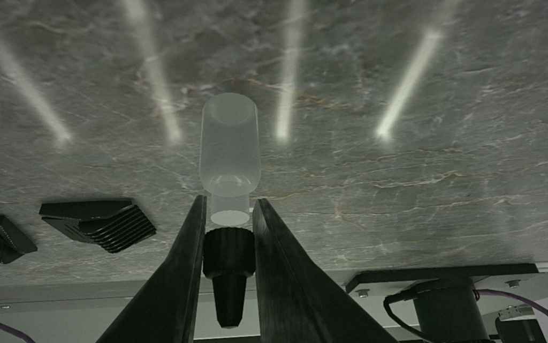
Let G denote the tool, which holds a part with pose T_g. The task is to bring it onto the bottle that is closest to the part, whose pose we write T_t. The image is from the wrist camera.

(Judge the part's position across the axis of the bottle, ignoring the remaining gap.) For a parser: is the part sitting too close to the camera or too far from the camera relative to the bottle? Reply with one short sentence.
It is too far from the camera.
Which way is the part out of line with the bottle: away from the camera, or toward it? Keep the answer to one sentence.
It is out of line away from the camera.
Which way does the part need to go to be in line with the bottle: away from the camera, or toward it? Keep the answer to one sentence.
It needs to go toward the camera.
